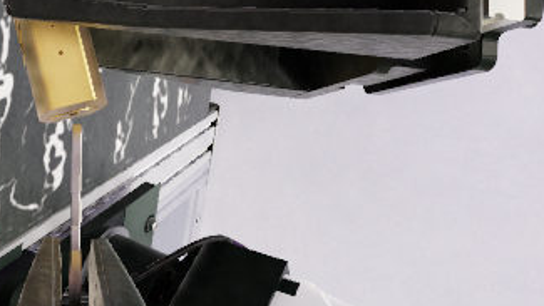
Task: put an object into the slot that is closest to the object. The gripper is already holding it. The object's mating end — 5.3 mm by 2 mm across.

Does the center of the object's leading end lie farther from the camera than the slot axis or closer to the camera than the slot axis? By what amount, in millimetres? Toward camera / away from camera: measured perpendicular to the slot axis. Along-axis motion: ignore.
Hard to tell from this view: somewhere between 23.0 mm closer and 6.0 mm farther. A closer look or another angle would help.
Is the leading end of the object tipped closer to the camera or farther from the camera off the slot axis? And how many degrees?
Farther, 3 deg
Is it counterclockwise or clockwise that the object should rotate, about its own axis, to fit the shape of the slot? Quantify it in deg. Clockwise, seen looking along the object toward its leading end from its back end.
Unclear from this view: somewhere between 7 deg clockwise and 24 deg counterclockwise. A closer look or another angle would help.
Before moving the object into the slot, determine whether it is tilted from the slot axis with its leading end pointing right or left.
Right
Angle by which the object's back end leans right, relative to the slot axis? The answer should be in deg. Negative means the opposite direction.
-15
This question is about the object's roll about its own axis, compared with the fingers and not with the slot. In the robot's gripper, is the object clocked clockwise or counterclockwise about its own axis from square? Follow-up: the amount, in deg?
Unclear from this view: probably between 3 deg clockwise and 29 deg counterclockwise. I'd look again from closer, or from another side.
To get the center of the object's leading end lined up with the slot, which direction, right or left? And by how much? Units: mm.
Left, 0.1 mm
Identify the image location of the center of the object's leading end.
[77, 124]
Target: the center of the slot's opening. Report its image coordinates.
[73, 113]
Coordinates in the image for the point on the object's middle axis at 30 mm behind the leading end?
[74, 273]
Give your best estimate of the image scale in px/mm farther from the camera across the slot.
0.2
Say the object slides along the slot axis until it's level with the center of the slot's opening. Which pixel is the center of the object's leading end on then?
[73, 111]
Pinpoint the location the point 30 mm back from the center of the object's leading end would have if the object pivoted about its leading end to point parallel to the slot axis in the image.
[112, 267]
